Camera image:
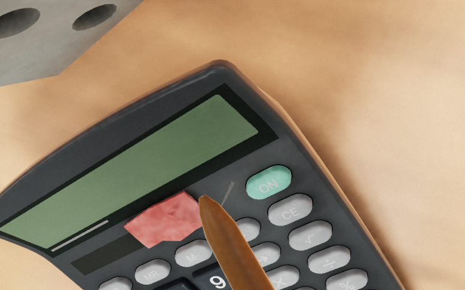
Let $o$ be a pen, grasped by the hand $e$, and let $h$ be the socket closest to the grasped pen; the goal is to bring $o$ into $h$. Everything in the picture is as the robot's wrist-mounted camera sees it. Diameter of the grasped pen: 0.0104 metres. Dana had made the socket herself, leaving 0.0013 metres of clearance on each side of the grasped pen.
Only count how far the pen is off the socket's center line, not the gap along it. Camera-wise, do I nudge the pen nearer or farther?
farther
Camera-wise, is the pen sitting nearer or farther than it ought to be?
nearer
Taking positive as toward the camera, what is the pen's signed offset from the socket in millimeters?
+3.7 mm
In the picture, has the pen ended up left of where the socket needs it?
No
